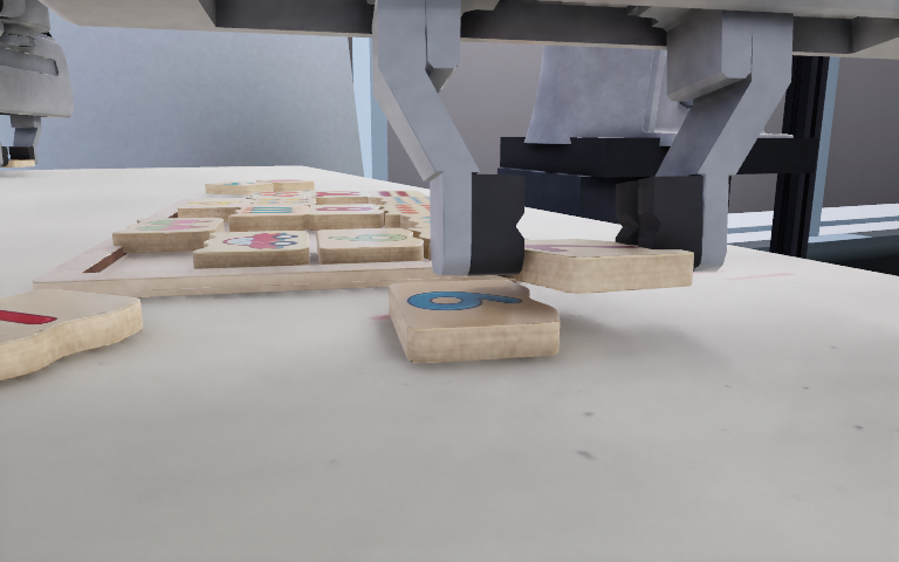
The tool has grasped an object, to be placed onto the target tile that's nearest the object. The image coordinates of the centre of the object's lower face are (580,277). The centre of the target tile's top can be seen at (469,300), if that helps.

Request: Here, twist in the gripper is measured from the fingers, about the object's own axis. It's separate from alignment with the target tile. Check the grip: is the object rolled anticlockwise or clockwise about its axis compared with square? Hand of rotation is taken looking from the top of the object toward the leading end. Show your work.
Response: Across its leading end, its midline runs from (516,280) to (638,273)
Square in the fingers, that would run from (508,278) to (649,276)
So it's rolled about 16° anticlockwise
Answer: anticlockwise
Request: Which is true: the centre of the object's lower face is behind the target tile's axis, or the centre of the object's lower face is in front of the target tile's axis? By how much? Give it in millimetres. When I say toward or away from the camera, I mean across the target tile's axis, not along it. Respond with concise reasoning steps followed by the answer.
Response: Leading end at (580,277), target tile at (469,300)
Gap along the axis ≈ 4.2 mm
Pushed straight on, it lands at (579,298)
Its miss has a component of 5.1 px away from the viewer
Scale that way ≈ 1.24 px/mm
Offset = 5.1 / 1.24 = 4.1 mm
Answer: 4.1 mm behind
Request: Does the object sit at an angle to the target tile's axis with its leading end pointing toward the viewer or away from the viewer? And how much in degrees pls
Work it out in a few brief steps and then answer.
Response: If it were straight, the object would be seen about 78° from end-on
It's seen about 83° from end-on
Its top leans 83 - 78 = 5° away from the viewer, so its leading end points toward the viewer
Answer: 5° toward
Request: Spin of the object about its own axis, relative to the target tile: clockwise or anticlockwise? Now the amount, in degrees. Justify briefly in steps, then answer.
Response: Across its leading end, its midline runs from (516,280) to (638,273)
Matched to the target tile, that would run from (509,278) to (648,275)
So it's rolled about 14° anticlockwise
Answer: 14° anticlockwise
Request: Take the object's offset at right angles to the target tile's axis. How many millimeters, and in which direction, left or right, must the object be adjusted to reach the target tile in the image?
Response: 20.8 mm, left
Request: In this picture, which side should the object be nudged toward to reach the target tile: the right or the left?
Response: It should be nudged toward the left.
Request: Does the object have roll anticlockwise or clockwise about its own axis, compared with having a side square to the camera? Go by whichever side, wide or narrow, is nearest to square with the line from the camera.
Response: anticlockwise
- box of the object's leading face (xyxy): [472, 264, 706, 294]
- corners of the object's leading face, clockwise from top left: (472,269), (585,264), (706,285), (573,294)
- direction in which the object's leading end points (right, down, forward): [-0.01, 0.99, 0.13]
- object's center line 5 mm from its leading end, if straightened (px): (581,251)
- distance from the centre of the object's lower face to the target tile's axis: 21.2 mm
